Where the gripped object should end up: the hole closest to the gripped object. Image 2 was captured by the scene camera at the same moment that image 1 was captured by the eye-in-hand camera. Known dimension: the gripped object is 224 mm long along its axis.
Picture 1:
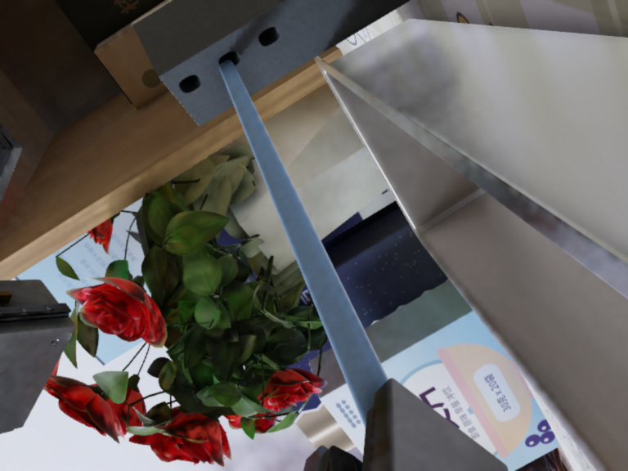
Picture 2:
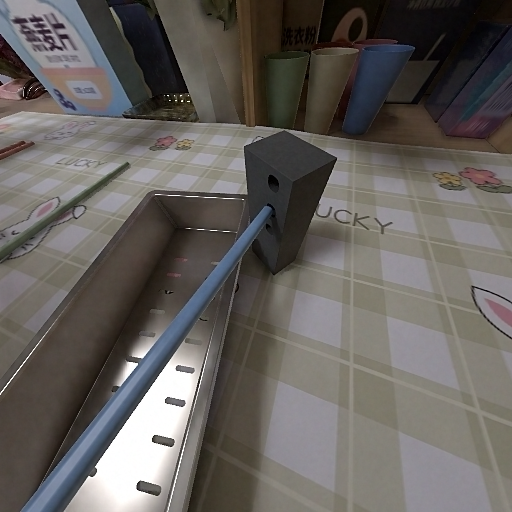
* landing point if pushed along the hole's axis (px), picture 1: (224, 63)

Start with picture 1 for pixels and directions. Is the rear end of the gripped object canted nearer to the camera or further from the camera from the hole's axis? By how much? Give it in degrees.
nearer, 23°
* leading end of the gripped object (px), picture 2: (269, 209)
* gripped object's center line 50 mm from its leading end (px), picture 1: (260, 142)
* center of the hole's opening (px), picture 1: (229, 60)
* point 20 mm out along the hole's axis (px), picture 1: (254, 103)
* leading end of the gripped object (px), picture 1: (226, 66)
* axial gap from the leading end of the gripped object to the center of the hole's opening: 1.6 mm
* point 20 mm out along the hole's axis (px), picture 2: (238, 229)
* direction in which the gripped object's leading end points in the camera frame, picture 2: [0.50, -0.75, 0.44]

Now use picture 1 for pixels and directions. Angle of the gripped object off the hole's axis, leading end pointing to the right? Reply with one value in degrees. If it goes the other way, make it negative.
2

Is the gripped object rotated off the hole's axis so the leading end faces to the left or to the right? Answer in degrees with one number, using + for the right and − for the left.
2
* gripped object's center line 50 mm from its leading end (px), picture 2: (204, 295)
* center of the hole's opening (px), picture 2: (271, 210)
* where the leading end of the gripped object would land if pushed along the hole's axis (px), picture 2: (271, 208)
